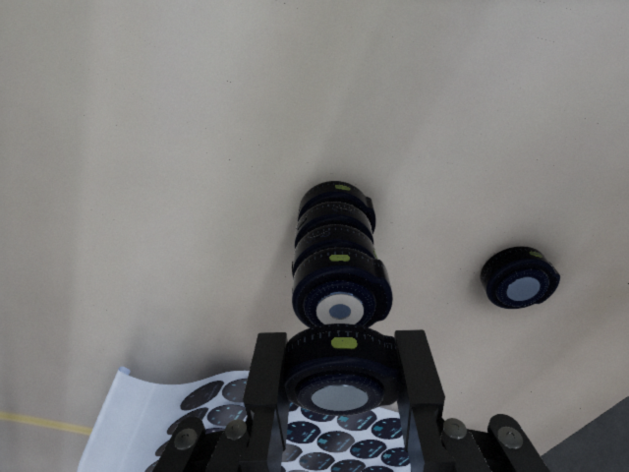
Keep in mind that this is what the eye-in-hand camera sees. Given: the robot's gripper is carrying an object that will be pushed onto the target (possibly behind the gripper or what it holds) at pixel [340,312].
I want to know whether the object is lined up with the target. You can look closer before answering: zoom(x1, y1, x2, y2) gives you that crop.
zoom(270, 260, 450, 440)
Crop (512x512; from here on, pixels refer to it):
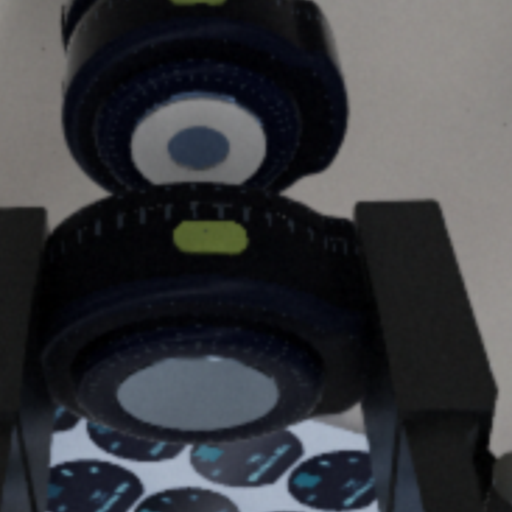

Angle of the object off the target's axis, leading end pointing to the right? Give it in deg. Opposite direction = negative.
+1

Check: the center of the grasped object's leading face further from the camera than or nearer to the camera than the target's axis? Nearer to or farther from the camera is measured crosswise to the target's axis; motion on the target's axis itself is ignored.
nearer

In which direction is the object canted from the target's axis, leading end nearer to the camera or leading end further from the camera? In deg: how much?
9° nearer

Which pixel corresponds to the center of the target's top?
x=198, y=150

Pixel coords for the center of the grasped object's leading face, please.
x=203, y=268

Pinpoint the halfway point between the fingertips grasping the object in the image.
x=204, y=296

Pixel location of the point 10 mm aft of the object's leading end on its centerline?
x=207, y=372

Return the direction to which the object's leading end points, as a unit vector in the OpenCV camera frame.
[0.02, -0.69, 0.72]

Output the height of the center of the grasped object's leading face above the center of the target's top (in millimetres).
16

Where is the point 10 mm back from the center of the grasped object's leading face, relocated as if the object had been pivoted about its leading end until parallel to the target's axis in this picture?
x=209, y=363

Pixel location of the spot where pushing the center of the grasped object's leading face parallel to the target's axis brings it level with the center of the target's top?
x=197, y=143

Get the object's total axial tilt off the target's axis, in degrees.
9
